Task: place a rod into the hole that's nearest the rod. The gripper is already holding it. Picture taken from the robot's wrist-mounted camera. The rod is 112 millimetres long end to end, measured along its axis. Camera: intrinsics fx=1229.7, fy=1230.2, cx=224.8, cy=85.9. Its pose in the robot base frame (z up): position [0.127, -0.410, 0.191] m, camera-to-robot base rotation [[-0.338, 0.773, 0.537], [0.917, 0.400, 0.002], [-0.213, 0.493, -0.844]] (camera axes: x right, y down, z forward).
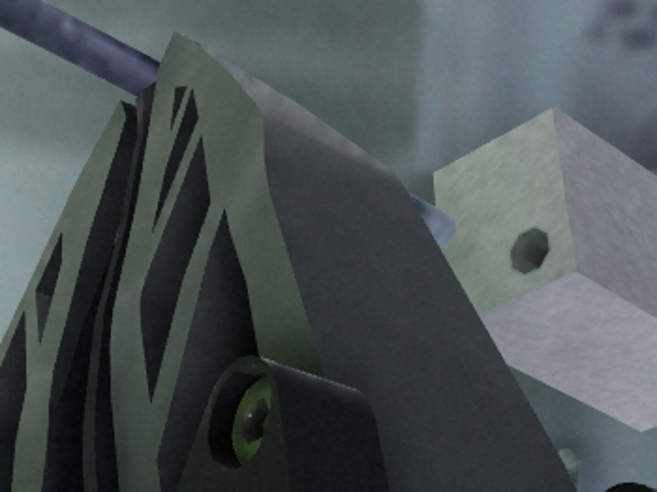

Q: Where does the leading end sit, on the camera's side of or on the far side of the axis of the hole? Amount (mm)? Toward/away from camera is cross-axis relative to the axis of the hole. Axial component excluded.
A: 2 mm to the far side

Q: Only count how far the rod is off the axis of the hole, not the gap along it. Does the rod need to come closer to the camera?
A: Yes.

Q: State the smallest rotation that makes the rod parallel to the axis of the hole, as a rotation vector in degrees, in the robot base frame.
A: [-2, 0, -3]

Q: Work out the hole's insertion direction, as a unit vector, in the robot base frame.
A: [0.34, 0.87, -0.35]

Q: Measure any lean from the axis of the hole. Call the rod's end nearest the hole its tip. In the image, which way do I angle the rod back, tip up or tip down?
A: Tip down

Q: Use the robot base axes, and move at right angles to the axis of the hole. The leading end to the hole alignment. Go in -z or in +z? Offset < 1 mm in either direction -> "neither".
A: neither

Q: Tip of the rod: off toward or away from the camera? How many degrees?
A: Toward, 3.4°

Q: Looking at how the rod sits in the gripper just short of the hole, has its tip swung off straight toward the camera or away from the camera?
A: Its tip has swung 3.4° toward the camera.
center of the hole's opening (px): (529, 250)
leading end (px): (442, 230)
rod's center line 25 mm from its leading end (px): (286, 150)
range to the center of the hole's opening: 16.3 cm
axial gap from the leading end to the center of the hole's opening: 13 mm
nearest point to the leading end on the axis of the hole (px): (464, 212)
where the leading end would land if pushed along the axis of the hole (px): (507, 267)
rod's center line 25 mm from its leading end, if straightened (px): (295, 147)
